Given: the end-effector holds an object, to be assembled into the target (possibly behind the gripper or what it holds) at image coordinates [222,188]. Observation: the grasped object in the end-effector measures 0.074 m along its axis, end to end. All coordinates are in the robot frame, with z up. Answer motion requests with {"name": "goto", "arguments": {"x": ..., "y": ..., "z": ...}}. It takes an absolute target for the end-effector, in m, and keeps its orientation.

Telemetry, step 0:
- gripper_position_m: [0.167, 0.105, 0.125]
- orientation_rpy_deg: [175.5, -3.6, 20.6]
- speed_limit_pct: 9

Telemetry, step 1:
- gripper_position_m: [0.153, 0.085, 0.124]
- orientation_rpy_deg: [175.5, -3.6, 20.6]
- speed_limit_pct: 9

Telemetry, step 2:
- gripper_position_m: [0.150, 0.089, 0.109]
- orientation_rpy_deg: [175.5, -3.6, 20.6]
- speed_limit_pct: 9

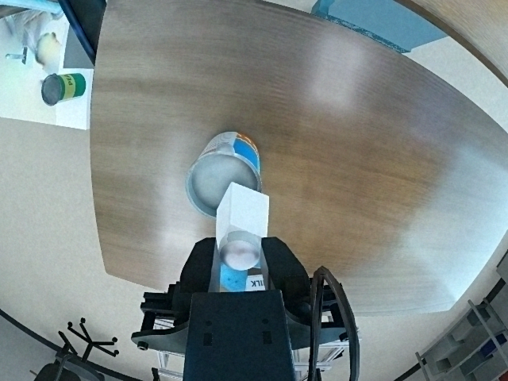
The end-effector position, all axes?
[0.150, 0.089, 0.109]
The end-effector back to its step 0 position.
{"name": "goto", "arguments": {"x": 0.167, "y": 0.105, "z": 0.125}}
